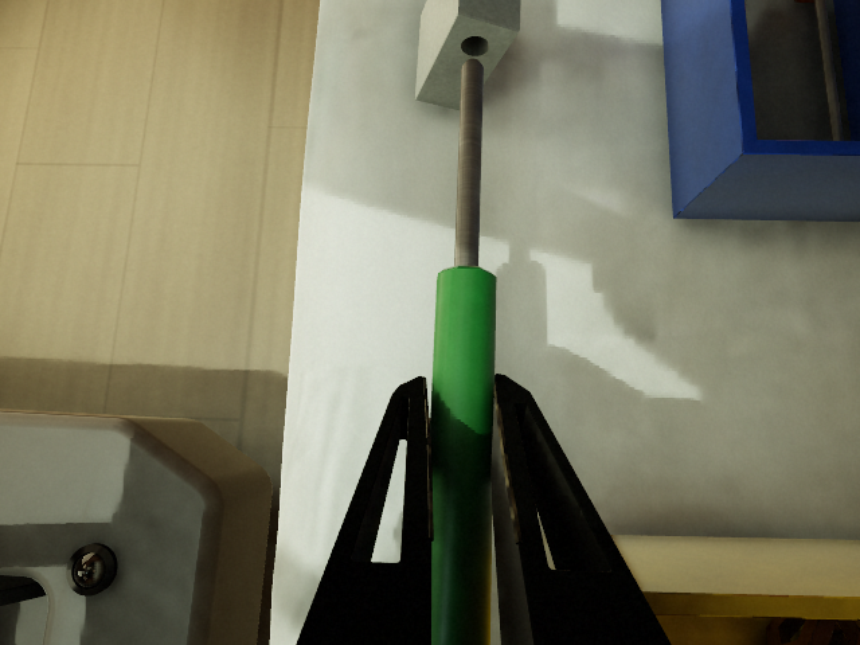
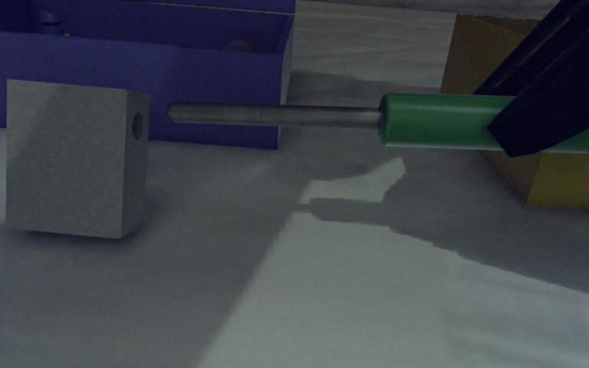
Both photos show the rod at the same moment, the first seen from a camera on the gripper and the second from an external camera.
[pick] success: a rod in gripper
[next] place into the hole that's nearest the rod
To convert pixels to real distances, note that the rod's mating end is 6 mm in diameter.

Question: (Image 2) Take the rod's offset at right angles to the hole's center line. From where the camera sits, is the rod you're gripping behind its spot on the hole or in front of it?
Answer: In front
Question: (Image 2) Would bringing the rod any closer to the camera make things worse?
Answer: Yes
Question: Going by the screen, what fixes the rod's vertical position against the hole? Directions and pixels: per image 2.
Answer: Bring it lower
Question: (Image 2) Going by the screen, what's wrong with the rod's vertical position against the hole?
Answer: It's high
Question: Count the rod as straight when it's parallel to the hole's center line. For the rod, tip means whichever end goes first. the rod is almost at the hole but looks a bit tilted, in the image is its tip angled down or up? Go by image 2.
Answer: its tip is angled down.
